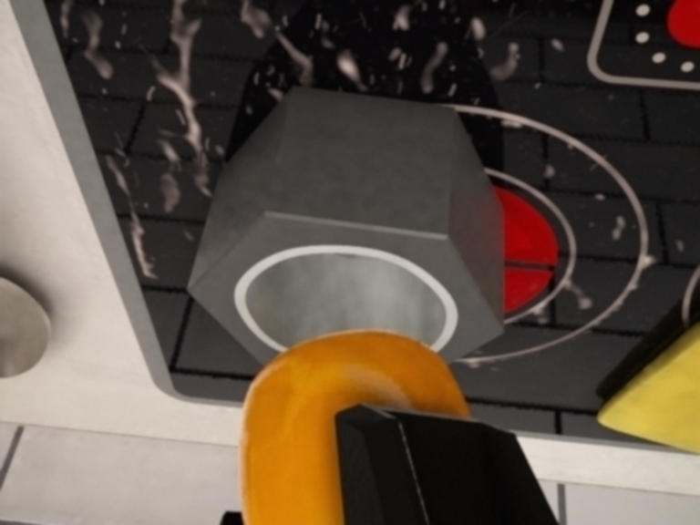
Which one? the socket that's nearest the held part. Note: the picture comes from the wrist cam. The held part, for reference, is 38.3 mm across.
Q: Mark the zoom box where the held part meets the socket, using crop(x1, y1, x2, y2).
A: crop(170, 50, 600, 480)
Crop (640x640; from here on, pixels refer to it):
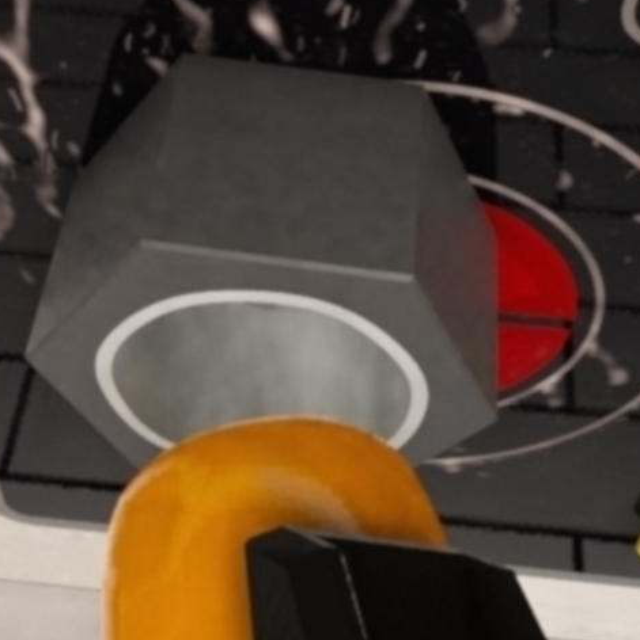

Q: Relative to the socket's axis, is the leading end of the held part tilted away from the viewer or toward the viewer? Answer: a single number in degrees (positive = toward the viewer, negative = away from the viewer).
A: +3

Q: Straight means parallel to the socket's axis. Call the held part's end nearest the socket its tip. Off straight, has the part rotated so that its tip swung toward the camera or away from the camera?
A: Toward the camera

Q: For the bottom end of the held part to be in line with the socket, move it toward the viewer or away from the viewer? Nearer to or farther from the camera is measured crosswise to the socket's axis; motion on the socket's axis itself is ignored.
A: away

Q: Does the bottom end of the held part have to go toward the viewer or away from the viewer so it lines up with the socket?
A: away

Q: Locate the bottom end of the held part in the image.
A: (257, 471)

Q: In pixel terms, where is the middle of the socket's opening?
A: (260, 392)

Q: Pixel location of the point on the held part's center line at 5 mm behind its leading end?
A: (264, 510)

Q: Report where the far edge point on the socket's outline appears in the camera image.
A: (250, 467)

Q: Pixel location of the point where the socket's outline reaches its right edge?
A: (409, 412)

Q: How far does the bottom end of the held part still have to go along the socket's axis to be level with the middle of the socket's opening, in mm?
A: 18.3 mm

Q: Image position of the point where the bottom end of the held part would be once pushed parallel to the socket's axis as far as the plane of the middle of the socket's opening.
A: (274, 343)
